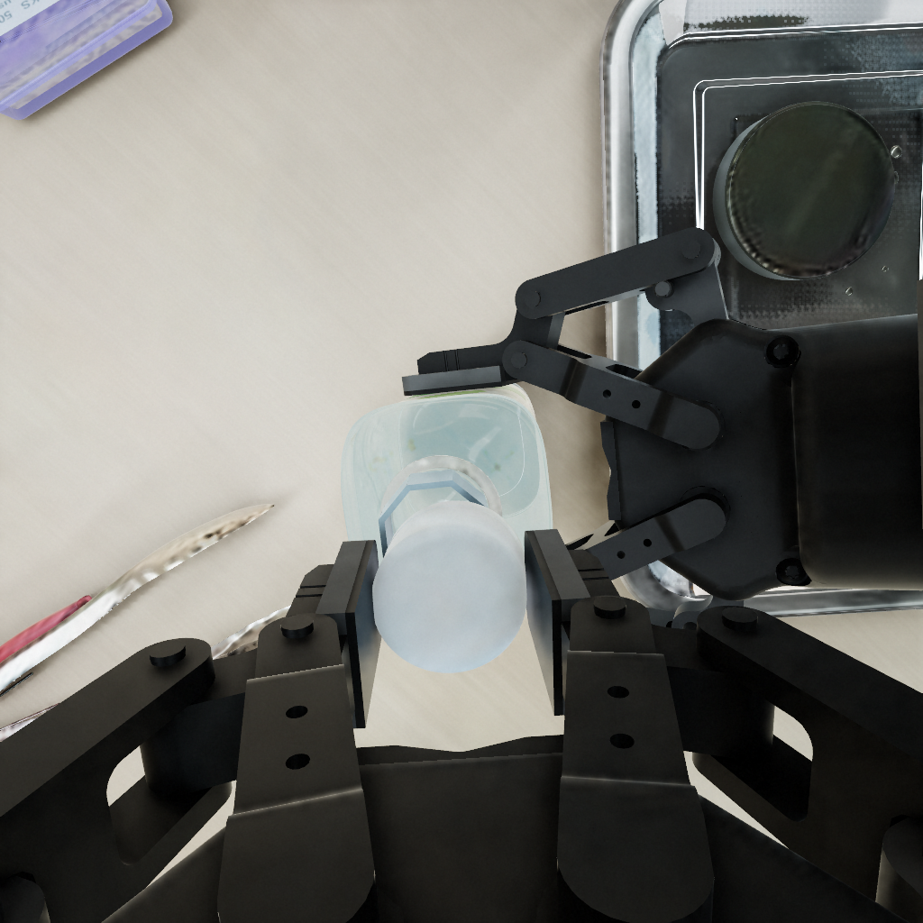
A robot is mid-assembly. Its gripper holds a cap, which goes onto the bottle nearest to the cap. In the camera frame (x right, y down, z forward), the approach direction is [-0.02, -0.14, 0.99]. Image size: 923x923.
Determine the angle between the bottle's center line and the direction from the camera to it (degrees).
14
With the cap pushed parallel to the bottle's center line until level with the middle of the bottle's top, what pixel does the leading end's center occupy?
[455, 562]
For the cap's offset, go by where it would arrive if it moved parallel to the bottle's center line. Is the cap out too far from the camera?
Yes
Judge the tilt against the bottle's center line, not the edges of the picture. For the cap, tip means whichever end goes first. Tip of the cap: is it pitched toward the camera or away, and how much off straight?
Toward, 2°
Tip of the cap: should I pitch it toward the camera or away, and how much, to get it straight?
Away, 2°
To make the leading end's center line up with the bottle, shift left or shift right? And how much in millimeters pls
4.5 mm left
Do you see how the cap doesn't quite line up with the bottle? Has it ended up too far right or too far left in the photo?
It's ended up too far right.
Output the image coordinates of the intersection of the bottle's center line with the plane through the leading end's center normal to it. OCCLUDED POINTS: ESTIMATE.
[435, 542]
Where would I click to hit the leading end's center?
[455, 568]
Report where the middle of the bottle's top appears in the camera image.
[436, 536]
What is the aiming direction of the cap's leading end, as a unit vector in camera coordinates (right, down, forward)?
[-0.03, -0.18, 0.98]
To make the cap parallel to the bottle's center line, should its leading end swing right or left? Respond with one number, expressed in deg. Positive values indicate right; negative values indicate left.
1
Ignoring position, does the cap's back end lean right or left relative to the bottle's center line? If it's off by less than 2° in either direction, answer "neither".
neither
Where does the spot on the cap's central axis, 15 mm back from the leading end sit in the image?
[456, 592]
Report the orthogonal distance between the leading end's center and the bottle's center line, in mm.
7.6
